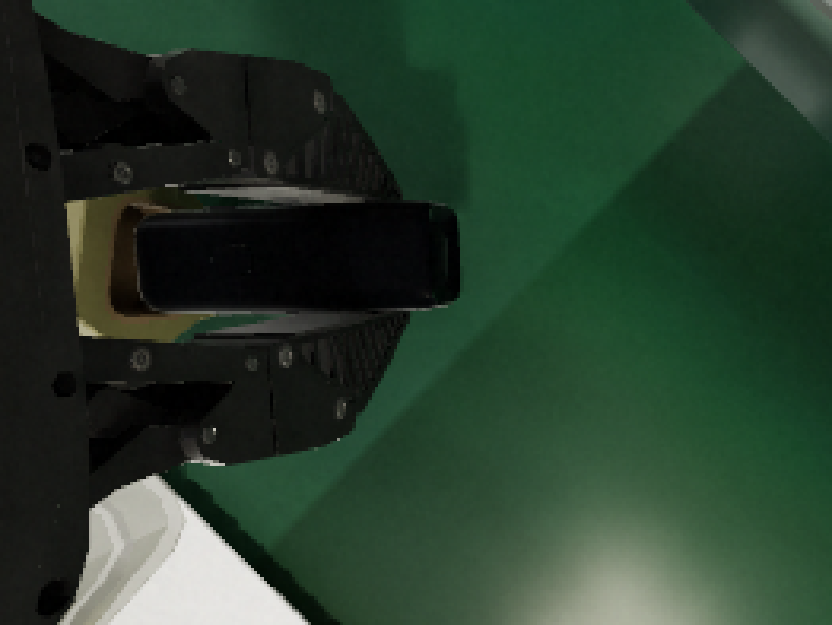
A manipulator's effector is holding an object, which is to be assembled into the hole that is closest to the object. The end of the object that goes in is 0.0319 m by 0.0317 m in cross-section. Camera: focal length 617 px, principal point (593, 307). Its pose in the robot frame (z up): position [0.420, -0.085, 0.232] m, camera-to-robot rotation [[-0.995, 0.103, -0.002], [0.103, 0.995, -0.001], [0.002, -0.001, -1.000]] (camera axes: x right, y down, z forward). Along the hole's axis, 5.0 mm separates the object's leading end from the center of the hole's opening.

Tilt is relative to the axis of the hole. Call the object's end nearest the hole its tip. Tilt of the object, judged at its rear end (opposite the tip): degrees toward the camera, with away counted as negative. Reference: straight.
10.3°

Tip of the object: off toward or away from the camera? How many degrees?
Away, 10.3°

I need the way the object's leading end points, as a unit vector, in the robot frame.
[0.98, -0.09, -0.18]

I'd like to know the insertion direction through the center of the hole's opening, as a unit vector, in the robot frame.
[0.98, -0.22, 0.00]

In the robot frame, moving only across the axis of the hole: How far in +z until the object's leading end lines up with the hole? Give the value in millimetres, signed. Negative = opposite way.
+0.1

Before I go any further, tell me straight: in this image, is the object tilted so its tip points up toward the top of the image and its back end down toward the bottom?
No

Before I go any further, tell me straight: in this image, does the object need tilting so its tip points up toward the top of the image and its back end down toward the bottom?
Yes

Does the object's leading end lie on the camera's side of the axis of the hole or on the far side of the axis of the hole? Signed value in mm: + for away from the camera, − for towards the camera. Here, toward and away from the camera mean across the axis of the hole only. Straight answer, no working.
+0.1

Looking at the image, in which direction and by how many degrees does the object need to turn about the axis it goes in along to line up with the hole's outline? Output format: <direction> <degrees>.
clockwise 5.4

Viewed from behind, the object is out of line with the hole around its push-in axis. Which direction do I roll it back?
Clockwise
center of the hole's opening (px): (155, 261)
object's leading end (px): (171, 262)
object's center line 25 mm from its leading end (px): (238, 260)
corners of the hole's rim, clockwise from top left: (119, 197), (197, 215), (185, 315), (106, 316)
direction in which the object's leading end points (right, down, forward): [-0.98, 0.01, 0.18]
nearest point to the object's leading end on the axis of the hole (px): (170, 263)
